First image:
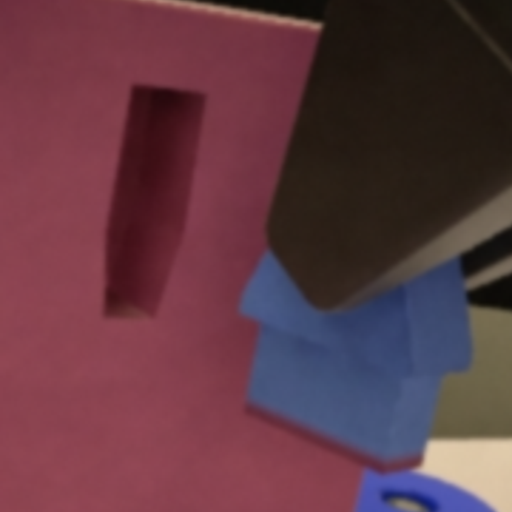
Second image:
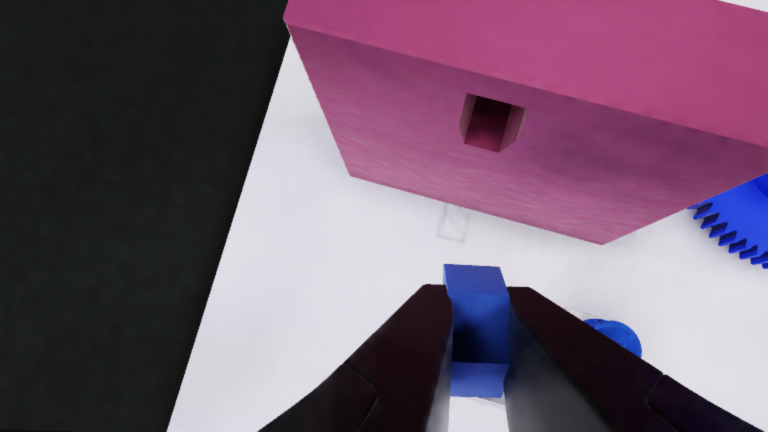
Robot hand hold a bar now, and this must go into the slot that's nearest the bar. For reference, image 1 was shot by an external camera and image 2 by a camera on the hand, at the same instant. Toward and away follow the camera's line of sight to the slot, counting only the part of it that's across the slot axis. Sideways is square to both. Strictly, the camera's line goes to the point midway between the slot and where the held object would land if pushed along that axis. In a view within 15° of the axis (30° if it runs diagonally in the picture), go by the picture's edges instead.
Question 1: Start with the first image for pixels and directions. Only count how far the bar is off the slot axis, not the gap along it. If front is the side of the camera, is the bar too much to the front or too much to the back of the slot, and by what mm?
Too much to the back, 3.9 mm.
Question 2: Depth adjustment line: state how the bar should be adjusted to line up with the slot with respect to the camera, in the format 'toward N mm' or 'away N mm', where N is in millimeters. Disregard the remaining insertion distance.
toward 3.9 mm
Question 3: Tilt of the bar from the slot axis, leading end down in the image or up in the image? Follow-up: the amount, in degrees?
down, 7°
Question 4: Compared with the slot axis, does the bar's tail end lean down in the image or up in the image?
up
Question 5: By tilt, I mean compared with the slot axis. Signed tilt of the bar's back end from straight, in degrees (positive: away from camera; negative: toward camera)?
+13°
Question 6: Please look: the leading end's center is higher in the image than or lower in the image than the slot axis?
lower
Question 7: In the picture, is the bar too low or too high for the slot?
It's too low in the picture.
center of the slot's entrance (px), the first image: [150, 206]
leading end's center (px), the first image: [274, 285]
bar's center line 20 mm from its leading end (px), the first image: [433, 341]
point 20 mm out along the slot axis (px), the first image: [240, 252]
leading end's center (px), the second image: [472, 263]
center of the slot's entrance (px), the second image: [489, 127]
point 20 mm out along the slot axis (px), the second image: [457, 242]
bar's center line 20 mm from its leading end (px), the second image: [472, 388]
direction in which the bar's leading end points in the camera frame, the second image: [0.02, -0.98, 0.19]
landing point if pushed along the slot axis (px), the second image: [506, 136]
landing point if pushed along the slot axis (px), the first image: [170, 229]
